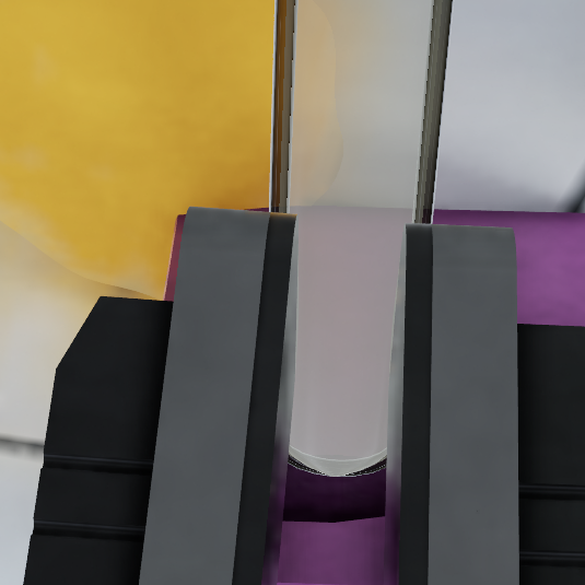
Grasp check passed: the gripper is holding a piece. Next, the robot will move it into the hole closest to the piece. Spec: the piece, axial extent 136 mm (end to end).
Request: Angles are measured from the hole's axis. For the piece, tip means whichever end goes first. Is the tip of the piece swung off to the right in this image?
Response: No.

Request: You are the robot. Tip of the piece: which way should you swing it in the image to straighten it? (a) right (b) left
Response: a

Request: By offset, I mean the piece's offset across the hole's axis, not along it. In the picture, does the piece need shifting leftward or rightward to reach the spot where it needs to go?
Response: It needs shifting leftward.

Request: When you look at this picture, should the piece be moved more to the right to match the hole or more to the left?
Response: left
